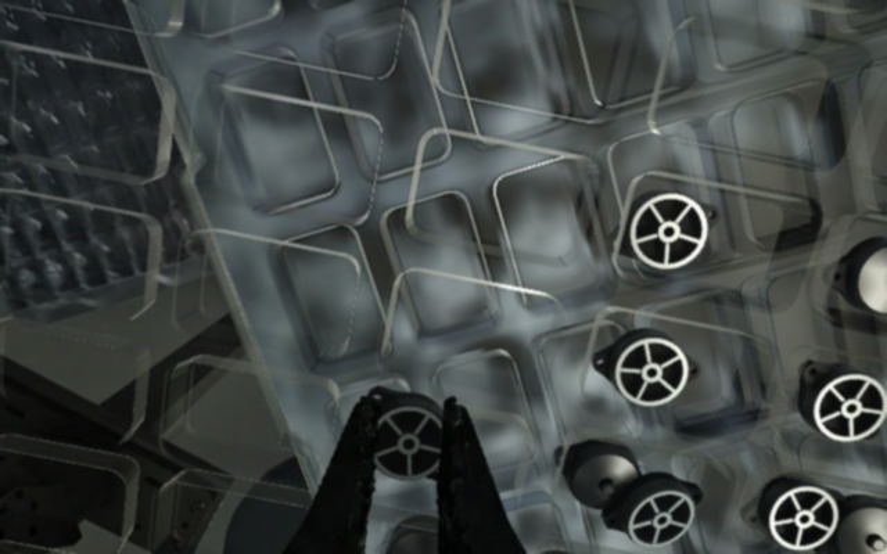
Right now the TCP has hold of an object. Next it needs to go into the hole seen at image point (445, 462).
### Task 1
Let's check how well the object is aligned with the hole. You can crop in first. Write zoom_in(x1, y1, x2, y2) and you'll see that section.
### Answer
zoom_in(150, 114, 590, 554)
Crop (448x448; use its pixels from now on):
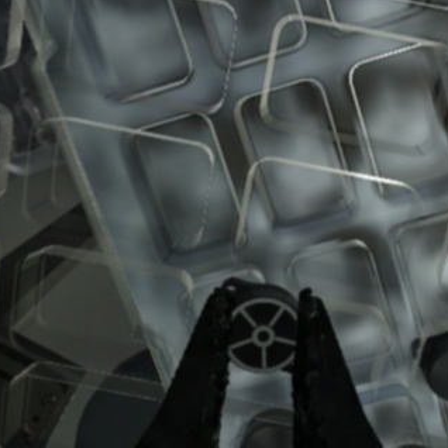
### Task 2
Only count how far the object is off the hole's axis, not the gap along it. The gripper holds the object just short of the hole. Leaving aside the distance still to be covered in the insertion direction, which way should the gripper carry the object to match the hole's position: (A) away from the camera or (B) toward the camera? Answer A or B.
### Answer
A
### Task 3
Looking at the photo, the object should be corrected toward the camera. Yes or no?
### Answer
No
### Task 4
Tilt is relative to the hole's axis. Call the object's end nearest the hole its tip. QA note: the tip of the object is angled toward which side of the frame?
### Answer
Left
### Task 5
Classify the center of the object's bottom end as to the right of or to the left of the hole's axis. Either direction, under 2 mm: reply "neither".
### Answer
left
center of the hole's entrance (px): x=300, y=354
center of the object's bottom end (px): x=262, y=323
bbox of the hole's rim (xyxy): [207, 288, 396, 417]
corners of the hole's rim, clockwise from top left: x=225, y=288, x=396, y=321, x=373, y=417, x=207, y=386
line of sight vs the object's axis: 24.6°
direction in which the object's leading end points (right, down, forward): [-0.08, -0.18, 0.98]
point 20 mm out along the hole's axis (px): x=298, y=401
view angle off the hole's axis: 28.9°
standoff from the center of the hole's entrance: 8.7 mm
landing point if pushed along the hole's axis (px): x=265, y=306
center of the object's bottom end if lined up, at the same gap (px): x=299, y=373
